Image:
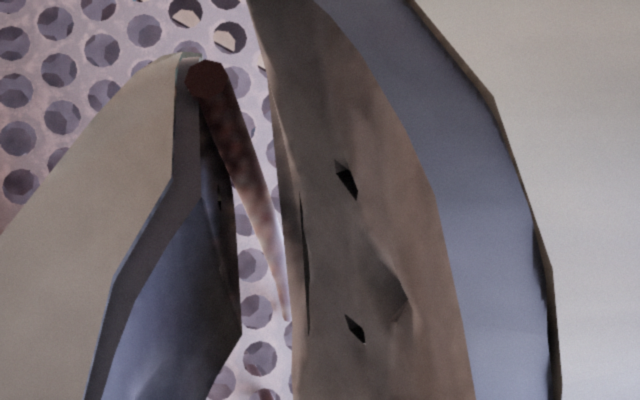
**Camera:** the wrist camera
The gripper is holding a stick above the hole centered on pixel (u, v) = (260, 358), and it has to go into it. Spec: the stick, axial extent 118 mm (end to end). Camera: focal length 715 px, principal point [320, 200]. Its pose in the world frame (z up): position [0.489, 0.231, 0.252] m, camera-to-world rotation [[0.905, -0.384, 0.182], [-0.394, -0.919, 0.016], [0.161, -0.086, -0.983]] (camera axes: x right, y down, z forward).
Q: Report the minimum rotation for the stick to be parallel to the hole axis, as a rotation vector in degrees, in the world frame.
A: [15, 4, 0]

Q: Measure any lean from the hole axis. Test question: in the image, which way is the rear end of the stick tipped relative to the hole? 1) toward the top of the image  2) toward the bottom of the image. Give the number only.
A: 1

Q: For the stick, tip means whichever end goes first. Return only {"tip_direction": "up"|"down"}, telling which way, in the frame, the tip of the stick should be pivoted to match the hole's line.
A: {"tip_direction": "up"}

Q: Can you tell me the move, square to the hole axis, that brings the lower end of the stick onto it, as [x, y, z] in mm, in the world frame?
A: [-9.7, -6.9, 0.0]

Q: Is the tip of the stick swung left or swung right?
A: It's swung right.

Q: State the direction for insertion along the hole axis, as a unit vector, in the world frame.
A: [0.00, 0.00, -1.00]

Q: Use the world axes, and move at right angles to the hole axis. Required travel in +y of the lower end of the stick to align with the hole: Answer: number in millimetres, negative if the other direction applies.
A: -6.9

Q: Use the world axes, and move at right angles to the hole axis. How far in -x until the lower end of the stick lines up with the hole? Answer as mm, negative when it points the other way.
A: 9.7

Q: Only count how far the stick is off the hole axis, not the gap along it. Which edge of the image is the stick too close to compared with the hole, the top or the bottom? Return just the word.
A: top

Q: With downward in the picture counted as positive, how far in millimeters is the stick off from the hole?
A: -10.1 mm
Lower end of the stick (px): [289, 315]
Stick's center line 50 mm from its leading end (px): [273, 271]
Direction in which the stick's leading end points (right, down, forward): [0.01, 0.30, 0.96]

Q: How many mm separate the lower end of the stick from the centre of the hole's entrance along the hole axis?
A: Can't tell exactly from nearly end-on: about 0 to 17 mm. A side view would help.
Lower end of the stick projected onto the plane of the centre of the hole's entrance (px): [286, 314]
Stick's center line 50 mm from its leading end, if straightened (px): [326, 338]
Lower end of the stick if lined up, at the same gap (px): [261, 361]
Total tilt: 16°
